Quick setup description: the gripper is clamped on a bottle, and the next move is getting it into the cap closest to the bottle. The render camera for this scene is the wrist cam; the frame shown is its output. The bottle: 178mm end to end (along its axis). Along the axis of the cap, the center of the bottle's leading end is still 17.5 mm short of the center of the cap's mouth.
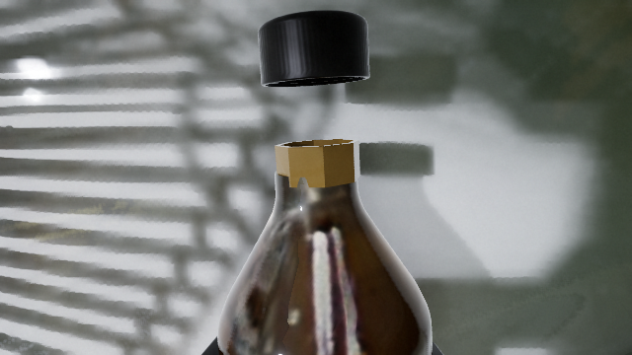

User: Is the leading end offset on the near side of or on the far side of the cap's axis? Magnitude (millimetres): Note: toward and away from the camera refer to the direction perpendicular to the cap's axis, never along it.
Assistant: Hard to tell from this view: probably between 3.0 mm to the near side and 11.0 mm to the far side. I'd look again from closer, or from another side.
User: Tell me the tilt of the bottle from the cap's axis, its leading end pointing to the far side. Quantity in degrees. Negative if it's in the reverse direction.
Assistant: 2
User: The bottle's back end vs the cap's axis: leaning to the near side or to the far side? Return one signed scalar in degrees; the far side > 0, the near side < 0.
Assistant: -2
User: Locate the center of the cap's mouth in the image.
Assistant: (315, 81)
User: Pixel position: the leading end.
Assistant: (317, 141)
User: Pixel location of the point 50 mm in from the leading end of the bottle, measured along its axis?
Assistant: (326, 292)
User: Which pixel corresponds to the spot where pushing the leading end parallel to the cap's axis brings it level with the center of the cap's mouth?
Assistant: (313, 82)
